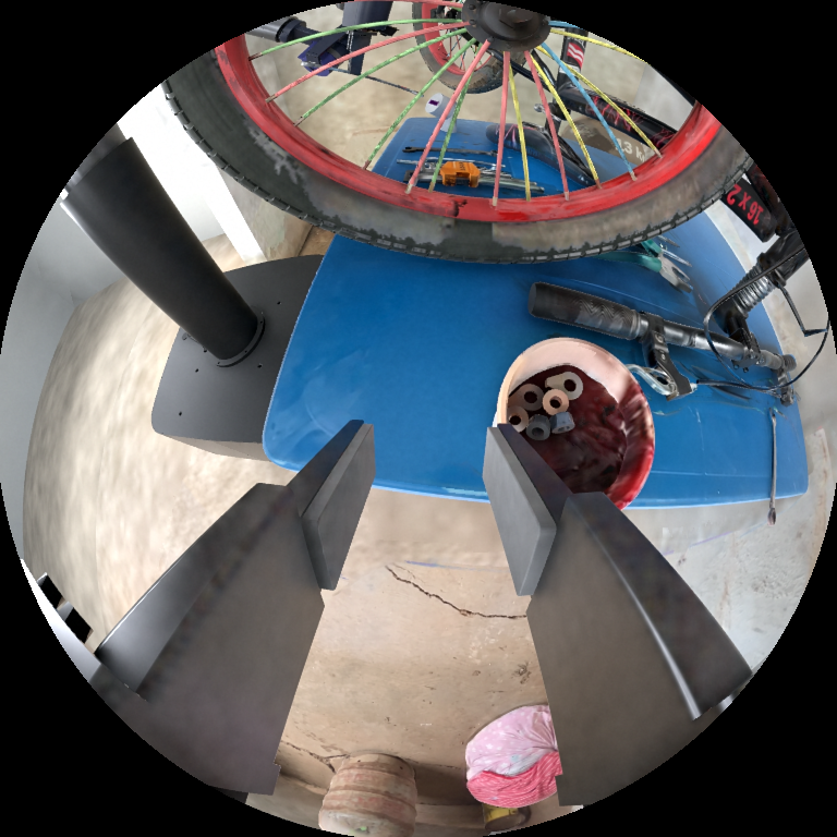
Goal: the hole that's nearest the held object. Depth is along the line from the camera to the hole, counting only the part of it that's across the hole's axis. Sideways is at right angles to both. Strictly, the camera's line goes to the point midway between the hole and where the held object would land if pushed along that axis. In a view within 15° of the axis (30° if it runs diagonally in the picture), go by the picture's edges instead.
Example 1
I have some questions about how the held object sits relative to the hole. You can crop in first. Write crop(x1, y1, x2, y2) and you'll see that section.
crop(360, 50, 470, 160)
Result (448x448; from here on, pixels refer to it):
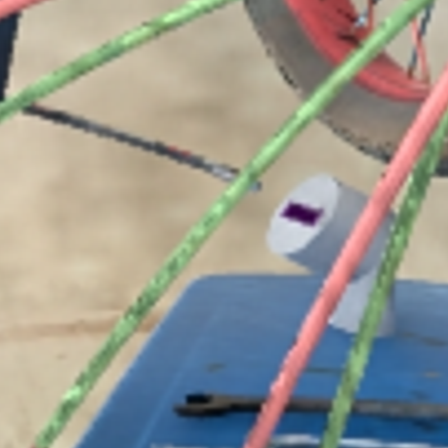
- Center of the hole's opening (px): [301, 213]
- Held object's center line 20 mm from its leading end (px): [219, 170]
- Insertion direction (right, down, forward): [0.80, -0.16, 0.58]
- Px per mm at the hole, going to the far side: 0.9
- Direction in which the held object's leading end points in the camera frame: [0.82, -0.20, 0.54]
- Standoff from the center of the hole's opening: 30 mm
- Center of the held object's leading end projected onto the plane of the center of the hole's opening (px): [305, 208]
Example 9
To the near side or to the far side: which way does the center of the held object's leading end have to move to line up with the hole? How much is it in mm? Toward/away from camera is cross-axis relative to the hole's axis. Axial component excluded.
Unclear from this view: probably between 9 mm to the near side and 11 mm to the far side. A closer look or another angle would help.
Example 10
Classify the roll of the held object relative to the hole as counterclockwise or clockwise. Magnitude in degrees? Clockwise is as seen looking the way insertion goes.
Hard to tell from this view: somewhere between 27° clockwise and 12° counterclockwise. I'd look again from closer, or from another side.
